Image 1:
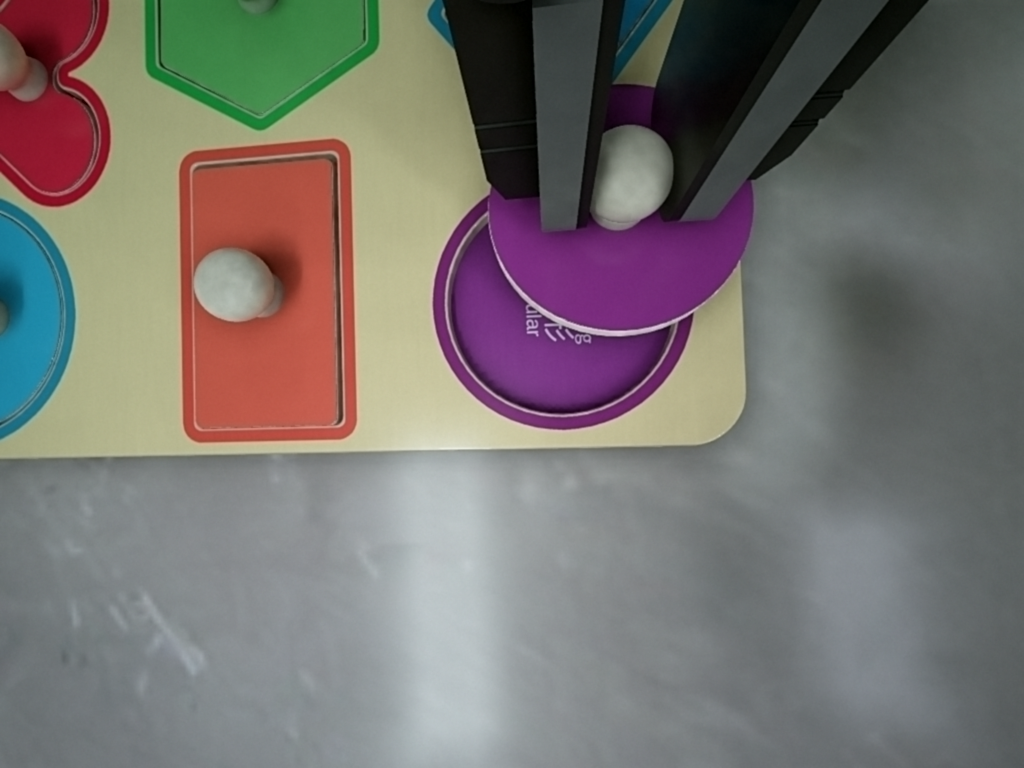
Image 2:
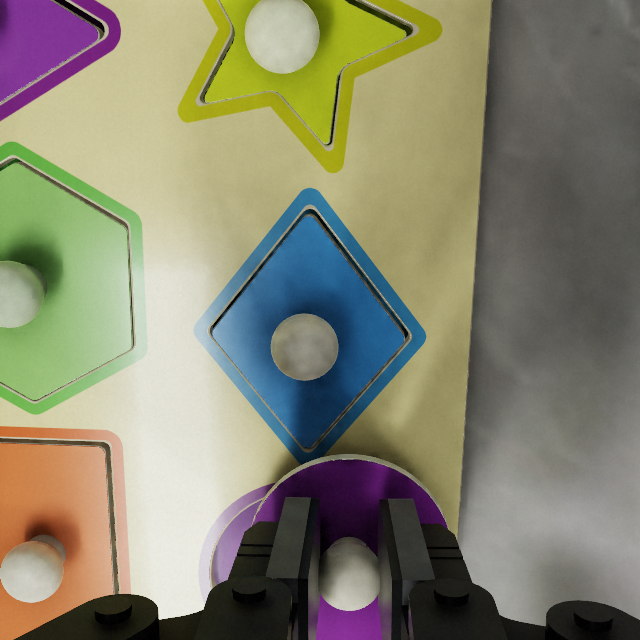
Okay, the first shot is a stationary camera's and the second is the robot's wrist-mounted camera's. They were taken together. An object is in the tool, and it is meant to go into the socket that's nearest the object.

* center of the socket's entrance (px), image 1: (560, 299)
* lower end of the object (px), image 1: (614, 213)
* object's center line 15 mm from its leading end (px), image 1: (631, 157)
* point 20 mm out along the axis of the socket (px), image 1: (562, 269)
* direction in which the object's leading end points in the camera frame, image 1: [0.08, 0.11, 0.99]
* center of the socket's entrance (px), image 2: (306, 579)
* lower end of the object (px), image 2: (349, 550)
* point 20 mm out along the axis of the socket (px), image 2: (299, 637)
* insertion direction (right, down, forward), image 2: [0.06, -0.25, 0.97]
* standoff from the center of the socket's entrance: 8 mm
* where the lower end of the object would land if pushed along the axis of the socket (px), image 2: (350, 531)
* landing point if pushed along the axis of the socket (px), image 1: (608, 230)
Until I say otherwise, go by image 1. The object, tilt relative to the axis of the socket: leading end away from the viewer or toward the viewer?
toward
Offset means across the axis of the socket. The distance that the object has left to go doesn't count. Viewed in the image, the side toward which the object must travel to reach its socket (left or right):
Left
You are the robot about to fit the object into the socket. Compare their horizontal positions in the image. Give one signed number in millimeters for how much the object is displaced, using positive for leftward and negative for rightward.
-6 mm
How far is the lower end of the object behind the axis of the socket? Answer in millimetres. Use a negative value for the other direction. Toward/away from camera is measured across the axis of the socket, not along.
15
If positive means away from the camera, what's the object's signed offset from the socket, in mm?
+15 mm
